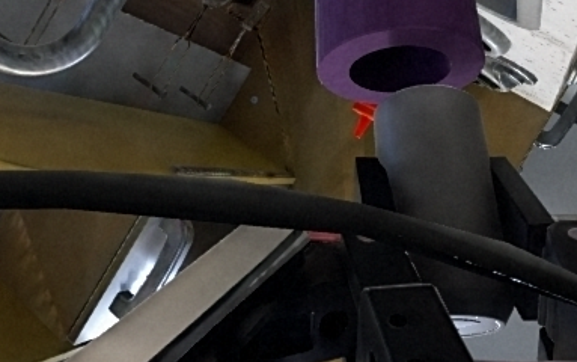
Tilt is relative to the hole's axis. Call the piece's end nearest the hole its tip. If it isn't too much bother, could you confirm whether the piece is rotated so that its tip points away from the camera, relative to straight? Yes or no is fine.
Yes
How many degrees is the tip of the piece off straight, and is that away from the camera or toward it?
6°, away from the camera
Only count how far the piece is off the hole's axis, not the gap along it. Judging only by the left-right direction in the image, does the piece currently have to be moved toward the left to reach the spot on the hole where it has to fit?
Yes
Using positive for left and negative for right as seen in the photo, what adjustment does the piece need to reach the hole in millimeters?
+6 mm
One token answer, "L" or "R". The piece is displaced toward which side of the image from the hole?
R
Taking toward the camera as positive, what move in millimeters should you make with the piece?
-3 mm
